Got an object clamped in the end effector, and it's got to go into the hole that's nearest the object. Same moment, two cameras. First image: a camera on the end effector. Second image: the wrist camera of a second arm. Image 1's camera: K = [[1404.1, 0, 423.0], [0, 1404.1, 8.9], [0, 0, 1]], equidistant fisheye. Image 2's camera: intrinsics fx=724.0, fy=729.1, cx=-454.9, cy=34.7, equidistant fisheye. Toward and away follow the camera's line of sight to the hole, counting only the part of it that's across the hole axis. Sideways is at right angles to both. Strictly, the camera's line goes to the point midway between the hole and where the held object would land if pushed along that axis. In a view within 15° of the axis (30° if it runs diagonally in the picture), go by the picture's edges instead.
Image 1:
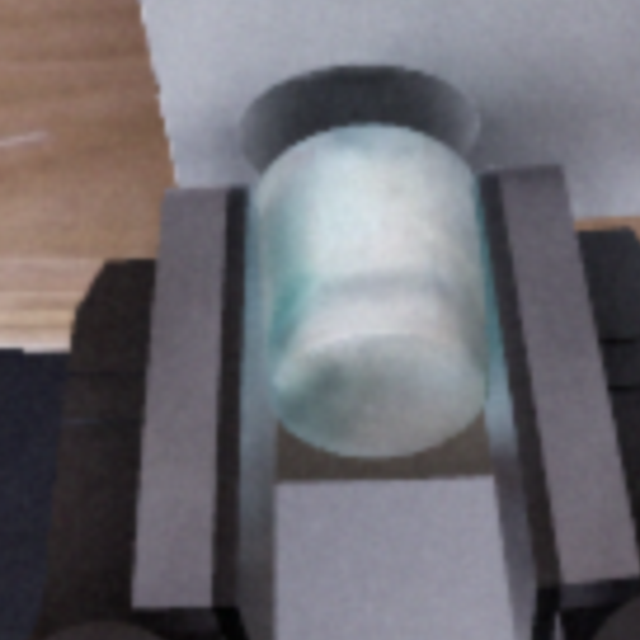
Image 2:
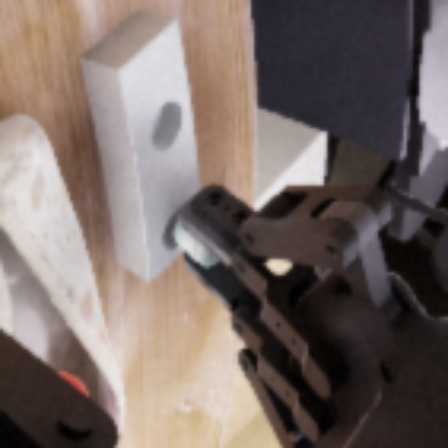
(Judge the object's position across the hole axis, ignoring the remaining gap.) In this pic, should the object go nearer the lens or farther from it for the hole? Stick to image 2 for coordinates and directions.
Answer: Nearer

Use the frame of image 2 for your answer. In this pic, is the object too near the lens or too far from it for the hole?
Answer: Too far

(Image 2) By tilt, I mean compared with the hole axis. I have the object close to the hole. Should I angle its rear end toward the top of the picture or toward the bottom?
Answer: Top

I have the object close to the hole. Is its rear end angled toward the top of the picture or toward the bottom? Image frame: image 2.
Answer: Bottom

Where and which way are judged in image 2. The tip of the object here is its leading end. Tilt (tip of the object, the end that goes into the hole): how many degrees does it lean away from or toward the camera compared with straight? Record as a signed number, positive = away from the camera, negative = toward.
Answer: 8°

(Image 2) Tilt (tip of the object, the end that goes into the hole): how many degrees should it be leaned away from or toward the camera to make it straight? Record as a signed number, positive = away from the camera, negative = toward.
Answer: -8°

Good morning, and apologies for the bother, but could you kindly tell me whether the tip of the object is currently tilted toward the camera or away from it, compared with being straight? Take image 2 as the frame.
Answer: Away

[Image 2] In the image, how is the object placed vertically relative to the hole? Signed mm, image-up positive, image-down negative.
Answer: +3.8 mm
